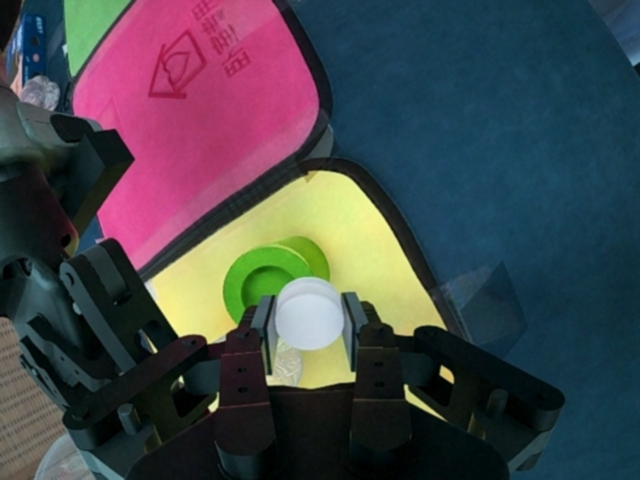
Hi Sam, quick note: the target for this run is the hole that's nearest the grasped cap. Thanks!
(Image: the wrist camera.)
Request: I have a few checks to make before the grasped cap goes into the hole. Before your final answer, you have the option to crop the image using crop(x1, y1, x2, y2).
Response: crop(190, 180, 430, 420)
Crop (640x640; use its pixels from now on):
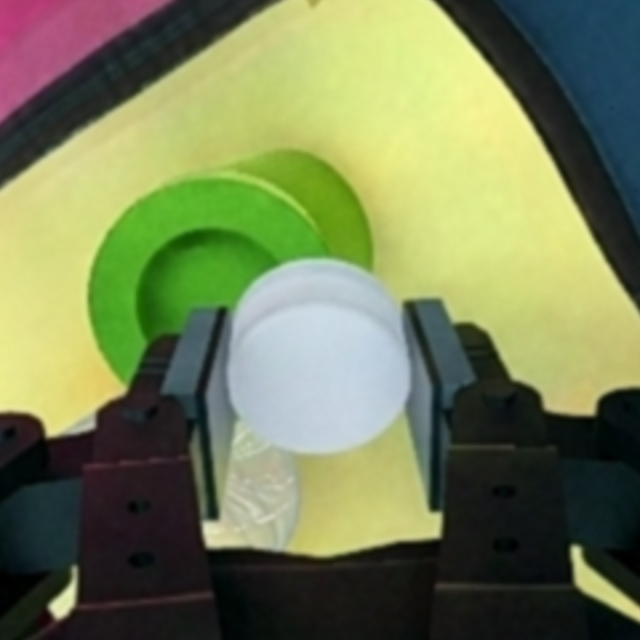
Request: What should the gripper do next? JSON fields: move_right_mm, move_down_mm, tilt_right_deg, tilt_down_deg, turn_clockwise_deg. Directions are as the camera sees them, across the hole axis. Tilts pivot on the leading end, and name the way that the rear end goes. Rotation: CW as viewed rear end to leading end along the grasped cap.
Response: {"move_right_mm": -20.3, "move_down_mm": 0.4, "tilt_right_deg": 3, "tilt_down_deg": -15, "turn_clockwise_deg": 0}
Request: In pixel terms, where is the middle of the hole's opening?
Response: (213, 305)
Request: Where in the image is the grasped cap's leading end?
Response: (317, 334)
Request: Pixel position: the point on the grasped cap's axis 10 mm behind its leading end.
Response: (318, 363)
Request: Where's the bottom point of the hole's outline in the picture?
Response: (215, 379)
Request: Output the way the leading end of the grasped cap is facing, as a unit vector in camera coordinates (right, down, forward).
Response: [-0.05, -0.34, 0.94]
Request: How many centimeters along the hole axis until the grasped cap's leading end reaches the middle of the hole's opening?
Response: Hard to tell from nearly end-on: probably 1.90 to 3.90 cm. A side view would settle it.
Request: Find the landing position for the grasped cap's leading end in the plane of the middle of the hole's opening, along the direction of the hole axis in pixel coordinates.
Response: (308, 301)
